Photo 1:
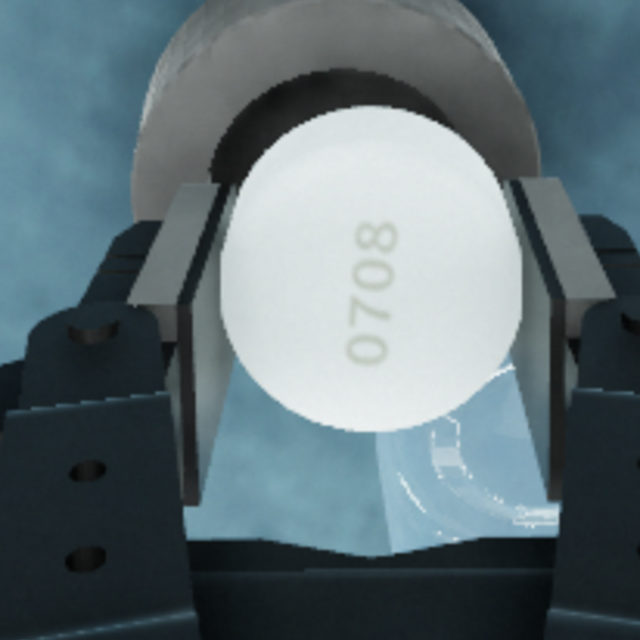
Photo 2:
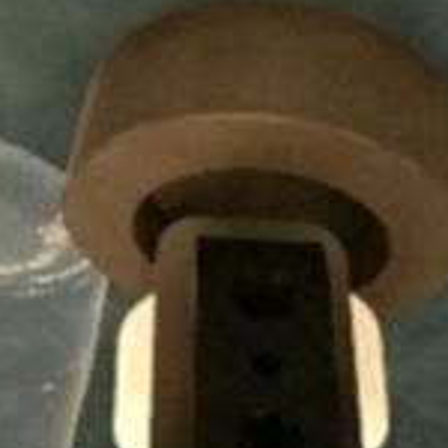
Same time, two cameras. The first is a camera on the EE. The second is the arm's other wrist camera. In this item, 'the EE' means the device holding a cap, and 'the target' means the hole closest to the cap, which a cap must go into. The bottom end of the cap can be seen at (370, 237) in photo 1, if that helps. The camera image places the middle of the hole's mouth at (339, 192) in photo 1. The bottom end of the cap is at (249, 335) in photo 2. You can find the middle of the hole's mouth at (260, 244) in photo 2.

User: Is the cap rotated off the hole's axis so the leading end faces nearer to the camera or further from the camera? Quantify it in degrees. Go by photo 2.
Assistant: 5° further

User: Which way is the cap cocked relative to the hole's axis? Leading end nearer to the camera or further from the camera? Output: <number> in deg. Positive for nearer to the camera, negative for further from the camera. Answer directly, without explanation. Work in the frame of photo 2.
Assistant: -5

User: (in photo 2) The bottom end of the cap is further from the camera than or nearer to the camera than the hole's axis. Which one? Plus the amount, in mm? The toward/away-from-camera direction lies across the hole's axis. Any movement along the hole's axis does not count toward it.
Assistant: 3.1 mm further

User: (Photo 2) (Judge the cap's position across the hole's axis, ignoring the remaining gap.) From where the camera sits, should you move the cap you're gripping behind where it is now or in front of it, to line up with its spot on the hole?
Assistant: In front

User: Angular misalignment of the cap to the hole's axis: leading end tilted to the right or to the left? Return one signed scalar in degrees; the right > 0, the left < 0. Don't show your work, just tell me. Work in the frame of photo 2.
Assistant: -7

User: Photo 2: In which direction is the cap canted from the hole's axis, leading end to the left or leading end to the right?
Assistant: Left
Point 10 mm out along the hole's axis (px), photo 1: (345, 228)
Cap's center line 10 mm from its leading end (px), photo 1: (371, 270)
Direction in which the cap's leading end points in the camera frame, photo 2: [0.00, -0.85, 0.52]
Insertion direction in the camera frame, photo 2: [0.12, -0.88, 0.45]
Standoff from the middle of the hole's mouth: 13.0 mm
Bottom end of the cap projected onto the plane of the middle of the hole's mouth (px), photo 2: (258, 255)
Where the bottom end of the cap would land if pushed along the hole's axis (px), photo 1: (361, 190)

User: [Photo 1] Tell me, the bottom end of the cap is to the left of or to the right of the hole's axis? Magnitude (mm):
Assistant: 3.1 mm right

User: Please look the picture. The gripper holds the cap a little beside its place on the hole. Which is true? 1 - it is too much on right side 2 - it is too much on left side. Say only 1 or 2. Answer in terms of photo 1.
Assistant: 1
